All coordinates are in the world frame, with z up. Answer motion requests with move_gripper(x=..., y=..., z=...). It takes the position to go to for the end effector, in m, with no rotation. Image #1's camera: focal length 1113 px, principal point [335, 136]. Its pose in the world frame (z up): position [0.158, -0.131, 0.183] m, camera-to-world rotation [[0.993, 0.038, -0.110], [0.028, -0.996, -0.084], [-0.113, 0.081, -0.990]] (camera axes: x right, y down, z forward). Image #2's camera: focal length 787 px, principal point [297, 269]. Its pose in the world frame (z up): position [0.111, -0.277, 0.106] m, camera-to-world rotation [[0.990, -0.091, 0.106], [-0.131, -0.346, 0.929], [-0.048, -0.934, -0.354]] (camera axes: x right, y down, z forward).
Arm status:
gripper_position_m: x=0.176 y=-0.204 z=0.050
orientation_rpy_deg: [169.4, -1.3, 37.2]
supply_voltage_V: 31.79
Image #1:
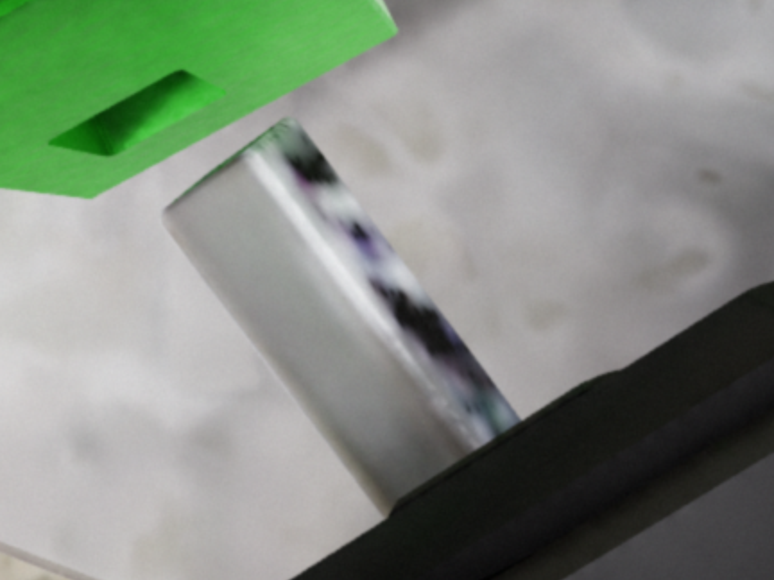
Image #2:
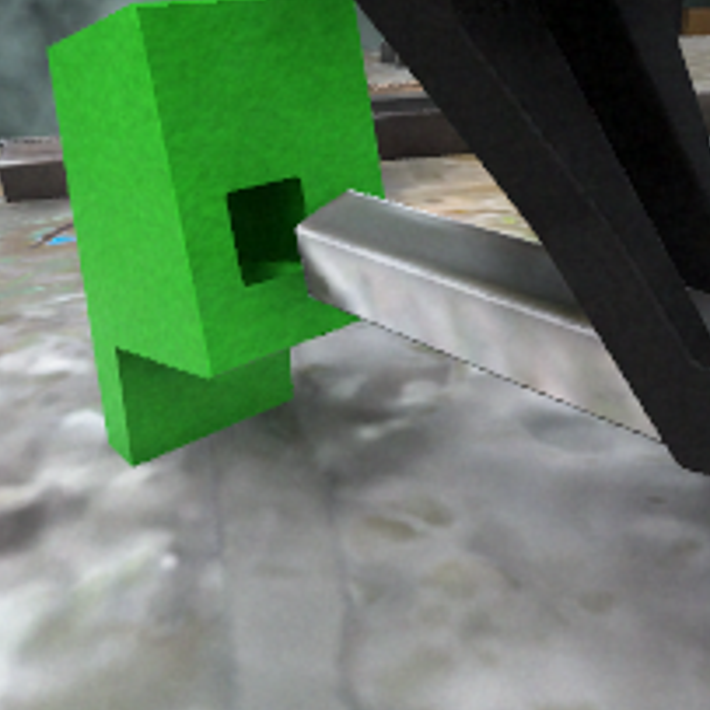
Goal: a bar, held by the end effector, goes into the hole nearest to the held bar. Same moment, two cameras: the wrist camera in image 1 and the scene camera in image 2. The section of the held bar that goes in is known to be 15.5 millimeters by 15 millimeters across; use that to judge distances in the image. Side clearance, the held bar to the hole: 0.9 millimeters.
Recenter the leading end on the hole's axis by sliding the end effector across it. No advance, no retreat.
move_gripper(x=0.171, y=-0.206, z=0.053)
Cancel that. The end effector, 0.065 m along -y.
move_gripper(x=0.176, y=-0.269, z=0.050)
